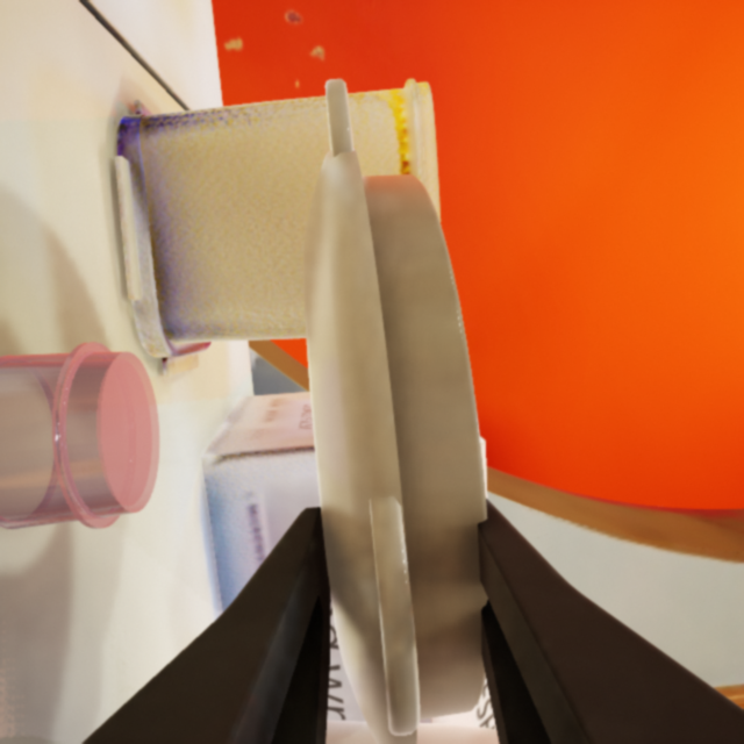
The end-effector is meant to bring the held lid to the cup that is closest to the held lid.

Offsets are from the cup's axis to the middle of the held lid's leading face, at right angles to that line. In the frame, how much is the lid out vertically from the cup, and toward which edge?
7 mm, toward the bottom edge
